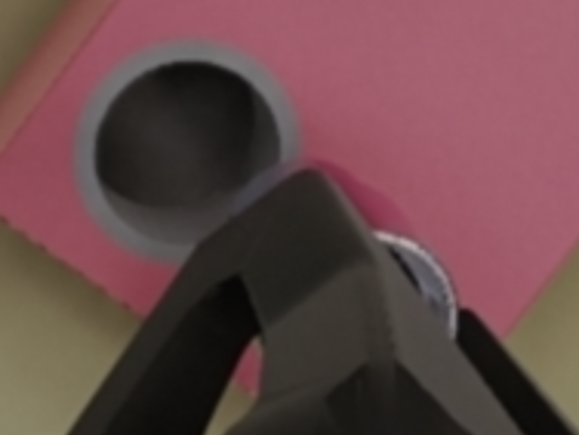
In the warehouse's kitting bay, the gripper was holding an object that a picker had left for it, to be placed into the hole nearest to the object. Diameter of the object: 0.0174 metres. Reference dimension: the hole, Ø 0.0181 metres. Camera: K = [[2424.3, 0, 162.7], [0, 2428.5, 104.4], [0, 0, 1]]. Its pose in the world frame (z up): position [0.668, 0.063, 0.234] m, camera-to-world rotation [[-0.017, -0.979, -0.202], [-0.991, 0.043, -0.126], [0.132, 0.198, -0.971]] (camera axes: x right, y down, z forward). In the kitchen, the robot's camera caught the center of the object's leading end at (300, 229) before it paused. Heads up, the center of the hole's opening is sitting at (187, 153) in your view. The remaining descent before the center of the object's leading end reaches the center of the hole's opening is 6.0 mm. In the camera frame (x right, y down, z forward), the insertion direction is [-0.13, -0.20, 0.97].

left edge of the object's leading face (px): (226, 232)
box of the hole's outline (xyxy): [94, 61, 280, 244]
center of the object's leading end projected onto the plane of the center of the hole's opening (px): (288, 213)
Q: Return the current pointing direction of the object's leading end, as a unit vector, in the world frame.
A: [0.09, 0.02, -1.00]
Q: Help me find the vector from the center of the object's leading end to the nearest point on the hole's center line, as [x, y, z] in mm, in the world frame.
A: [6.4, 9.8, 0.0]
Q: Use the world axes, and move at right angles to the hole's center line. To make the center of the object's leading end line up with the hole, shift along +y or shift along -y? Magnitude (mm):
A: +y, 9.8 mm
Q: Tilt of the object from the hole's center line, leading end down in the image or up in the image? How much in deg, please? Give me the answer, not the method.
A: up, 5°
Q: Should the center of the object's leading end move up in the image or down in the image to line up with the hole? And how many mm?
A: up, 6.3 mm
